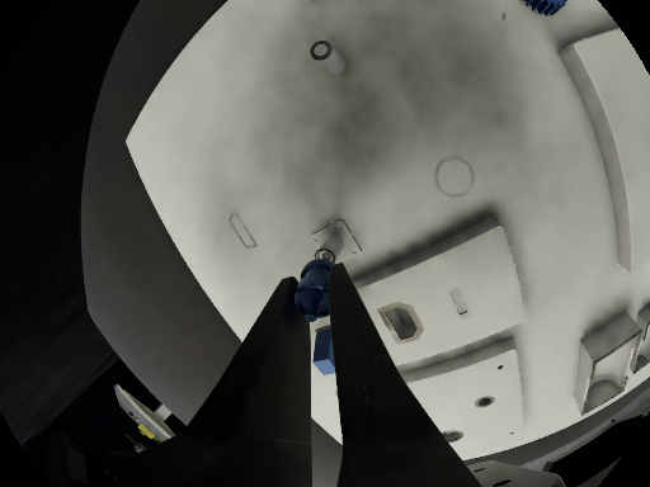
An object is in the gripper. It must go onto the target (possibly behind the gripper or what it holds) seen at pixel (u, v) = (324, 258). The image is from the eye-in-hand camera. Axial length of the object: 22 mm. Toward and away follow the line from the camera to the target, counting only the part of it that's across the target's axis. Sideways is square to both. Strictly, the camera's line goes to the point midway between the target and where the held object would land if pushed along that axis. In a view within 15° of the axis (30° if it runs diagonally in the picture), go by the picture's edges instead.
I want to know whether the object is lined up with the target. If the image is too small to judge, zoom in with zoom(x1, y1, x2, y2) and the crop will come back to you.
zoom(270, 230, 400, 360)
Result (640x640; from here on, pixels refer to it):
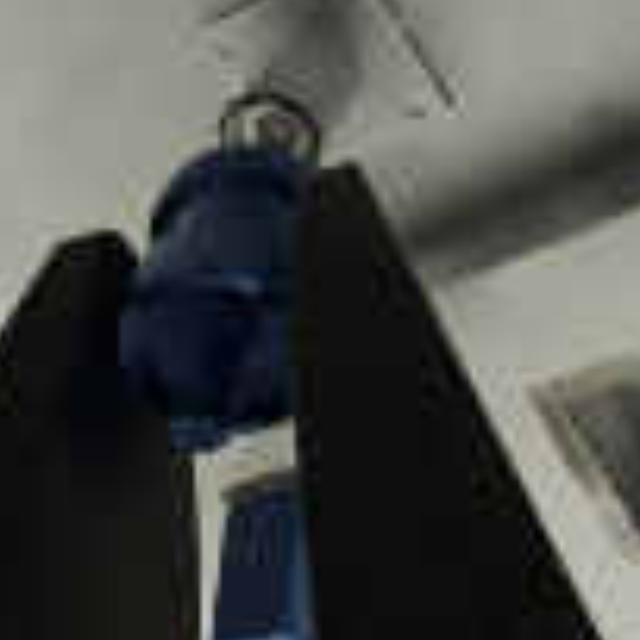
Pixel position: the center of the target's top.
[267, 143]
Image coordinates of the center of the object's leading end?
[256, 230]
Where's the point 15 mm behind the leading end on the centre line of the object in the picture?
[219, 356]
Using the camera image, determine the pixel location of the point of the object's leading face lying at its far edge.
[206, 296]
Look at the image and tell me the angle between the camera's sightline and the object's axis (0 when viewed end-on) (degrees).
33
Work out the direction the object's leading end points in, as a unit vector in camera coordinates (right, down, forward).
[0.14, -0.41, 0.90]
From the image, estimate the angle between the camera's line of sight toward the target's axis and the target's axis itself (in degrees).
31
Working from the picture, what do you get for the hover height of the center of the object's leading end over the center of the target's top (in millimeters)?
9.8
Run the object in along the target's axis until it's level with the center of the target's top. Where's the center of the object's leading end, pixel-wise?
[296, 171]
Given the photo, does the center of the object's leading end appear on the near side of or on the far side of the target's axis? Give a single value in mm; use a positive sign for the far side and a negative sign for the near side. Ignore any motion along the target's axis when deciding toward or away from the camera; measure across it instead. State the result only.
0.5
